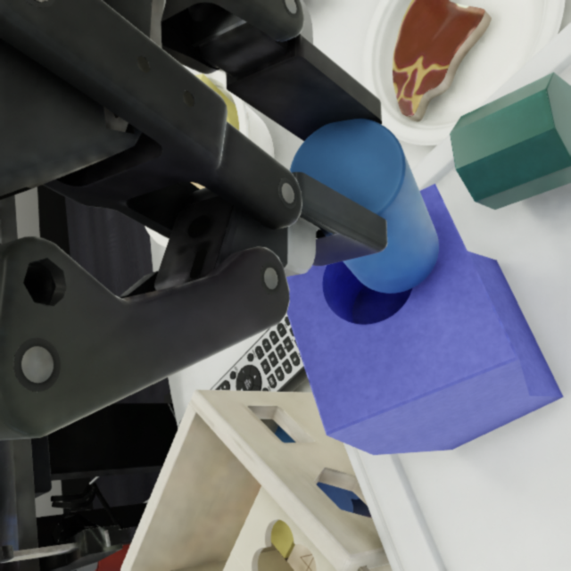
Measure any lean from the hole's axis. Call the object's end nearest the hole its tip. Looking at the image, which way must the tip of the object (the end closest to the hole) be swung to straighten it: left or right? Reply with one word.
right

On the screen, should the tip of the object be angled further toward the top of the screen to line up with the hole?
No

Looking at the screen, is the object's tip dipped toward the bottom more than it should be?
No

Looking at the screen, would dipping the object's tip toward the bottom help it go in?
Yes

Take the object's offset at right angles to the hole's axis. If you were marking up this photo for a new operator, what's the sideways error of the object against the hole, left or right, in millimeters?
Right, 9.4 mm

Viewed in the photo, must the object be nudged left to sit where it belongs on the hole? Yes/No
Yes

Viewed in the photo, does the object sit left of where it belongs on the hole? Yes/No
No

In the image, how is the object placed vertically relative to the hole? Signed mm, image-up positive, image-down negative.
+8.3 mm

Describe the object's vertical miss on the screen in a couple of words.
Too far up

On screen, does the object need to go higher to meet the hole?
No
